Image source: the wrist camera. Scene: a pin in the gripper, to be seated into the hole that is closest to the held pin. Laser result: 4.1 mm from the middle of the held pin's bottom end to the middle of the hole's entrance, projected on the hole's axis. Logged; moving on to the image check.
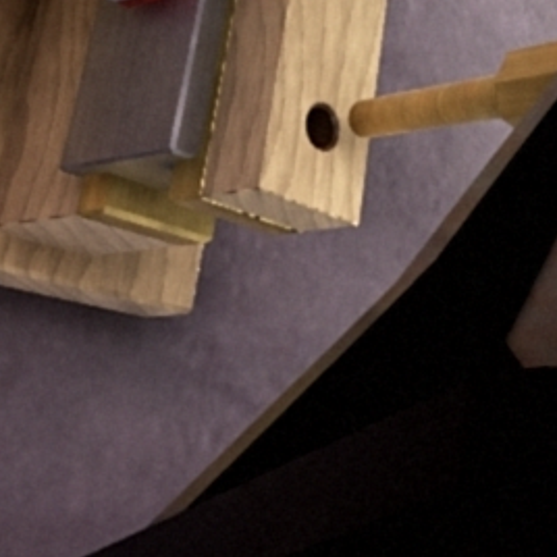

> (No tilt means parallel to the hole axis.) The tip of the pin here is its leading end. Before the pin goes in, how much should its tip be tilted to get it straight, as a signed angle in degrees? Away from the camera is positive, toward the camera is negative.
-19°
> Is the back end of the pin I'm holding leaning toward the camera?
Yes.
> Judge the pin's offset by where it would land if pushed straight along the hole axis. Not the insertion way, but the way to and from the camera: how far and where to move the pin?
4.0 mm closer to the camera
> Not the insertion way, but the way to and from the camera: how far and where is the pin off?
4.0 mm too far from the camera
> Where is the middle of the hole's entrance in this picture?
(323, 126)
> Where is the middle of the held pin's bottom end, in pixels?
(360, 119)
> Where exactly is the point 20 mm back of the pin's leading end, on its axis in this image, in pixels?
(432, 107)
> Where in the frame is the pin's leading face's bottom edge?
(363, 138)
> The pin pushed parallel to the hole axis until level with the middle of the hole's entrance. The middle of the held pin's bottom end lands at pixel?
(340, 123)
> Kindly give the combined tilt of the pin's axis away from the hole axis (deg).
19°
